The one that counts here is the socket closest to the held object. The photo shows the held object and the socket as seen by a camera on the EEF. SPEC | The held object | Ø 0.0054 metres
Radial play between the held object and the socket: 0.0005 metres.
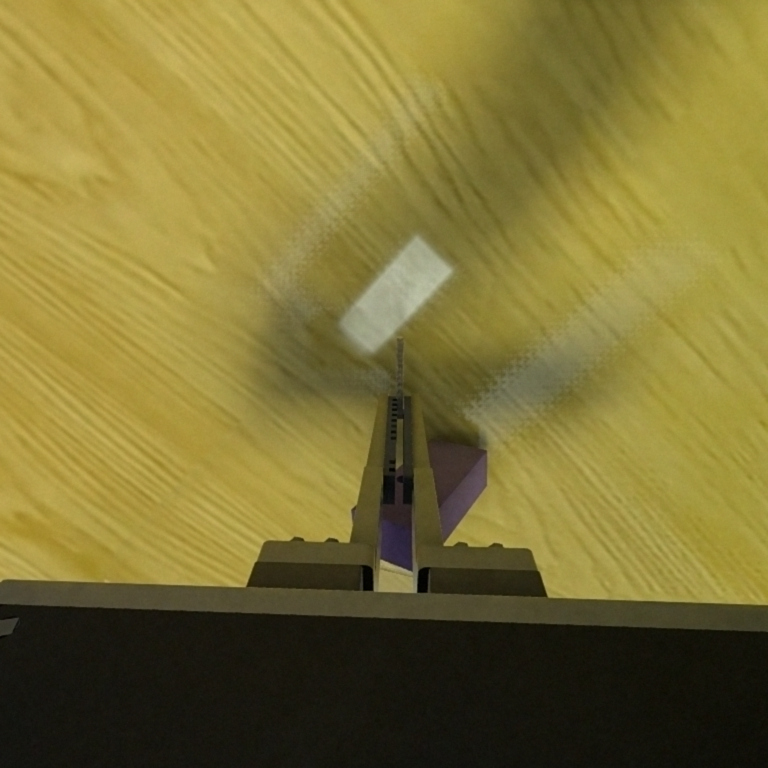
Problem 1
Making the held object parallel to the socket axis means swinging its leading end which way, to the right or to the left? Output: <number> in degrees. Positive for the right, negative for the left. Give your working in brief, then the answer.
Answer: Leading end at (399, 417)
30 mm back along its center line: (399, 351)
If it were straight, that would be at (394, 349)
The difference has a component of 4.8 px to the right
At about 2.49 px/mm, that's 4.8 / 2.49 = 1.9 mm
Its back end leans asin(1.9 / 30) = 4° that way, so its leading end points to the left
So: 4
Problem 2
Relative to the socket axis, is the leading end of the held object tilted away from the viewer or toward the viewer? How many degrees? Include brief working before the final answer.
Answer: Leading end at (399, 417)
30 mm back along its center line: (399, 351)
If it were straight, that would be at (394, 349)
The difference has a component of 2.1 px toward the viewer
At about 0.63 px/mm, that's 2.1 / 0.63 = 3.3 mm
Its back end leans asin(3.3 / 30) = 6° that way, so its leading end points away from the viewer
So: 6 degrees away
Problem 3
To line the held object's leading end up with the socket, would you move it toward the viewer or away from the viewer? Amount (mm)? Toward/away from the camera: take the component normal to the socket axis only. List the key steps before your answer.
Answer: Leading end at (399, 417), socket at (403, 479)
Gap along the axis ≈ 28.0 mm
Pushed straight in, it lands at (403, 474)
Its miss has a component of 4.1 px away from the viewer
Scale that way ≈ 1.17 px/mm
Offset = 4.1 / 1.17 = 3.5 mm
So: 3.5 mm toward
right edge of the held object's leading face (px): (405, 417)
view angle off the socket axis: 59 degrees
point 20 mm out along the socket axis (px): (400, 437)
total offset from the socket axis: 3.5 mm
